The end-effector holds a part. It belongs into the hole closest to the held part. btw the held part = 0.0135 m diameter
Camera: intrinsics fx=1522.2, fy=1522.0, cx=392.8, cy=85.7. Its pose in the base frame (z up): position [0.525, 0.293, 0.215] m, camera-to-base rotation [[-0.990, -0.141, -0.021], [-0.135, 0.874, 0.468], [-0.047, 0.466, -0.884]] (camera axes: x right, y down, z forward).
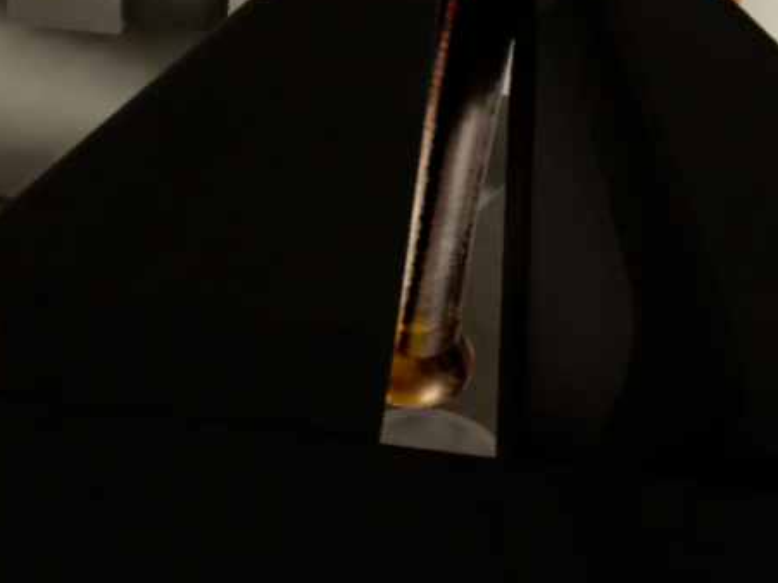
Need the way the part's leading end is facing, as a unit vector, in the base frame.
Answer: [0.00, 1.00, 0.00]

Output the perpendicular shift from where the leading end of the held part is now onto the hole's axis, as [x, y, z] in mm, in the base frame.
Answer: [-4.9, 0.0, -4.4]

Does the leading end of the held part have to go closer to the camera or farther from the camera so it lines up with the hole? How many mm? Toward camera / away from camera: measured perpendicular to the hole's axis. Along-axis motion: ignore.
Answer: farther, 4.8 mm

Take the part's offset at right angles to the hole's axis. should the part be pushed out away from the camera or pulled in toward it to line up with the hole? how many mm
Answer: pushed out away from the camera, 4.8 mm

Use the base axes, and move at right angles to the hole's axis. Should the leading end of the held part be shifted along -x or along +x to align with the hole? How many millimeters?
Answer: -x, 4.9 mm

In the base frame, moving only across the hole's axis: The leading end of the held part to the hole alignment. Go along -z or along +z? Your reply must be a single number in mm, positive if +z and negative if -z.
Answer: -4.4

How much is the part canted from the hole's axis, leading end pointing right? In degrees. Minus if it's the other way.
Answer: 0

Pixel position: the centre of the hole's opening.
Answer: (430, 461)

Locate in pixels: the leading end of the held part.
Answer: (404, 372)

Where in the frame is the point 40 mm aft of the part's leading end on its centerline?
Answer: (465, 25)

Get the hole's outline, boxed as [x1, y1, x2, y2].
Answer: [363, 416, 497, 511]

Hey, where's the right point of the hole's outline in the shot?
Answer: (498, 475)

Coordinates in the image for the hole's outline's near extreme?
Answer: (422, 509)

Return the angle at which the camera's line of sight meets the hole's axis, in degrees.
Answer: 49°

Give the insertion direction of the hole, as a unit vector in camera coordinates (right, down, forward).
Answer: [-0.13, 0.87, 0.47]

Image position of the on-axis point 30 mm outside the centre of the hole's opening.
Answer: (474, 236)

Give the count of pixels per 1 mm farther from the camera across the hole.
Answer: 6.2

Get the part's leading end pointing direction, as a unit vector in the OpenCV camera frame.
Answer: [-0.14, 0.87, 0.47]

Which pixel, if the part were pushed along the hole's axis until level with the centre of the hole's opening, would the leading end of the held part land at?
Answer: (384, 483)
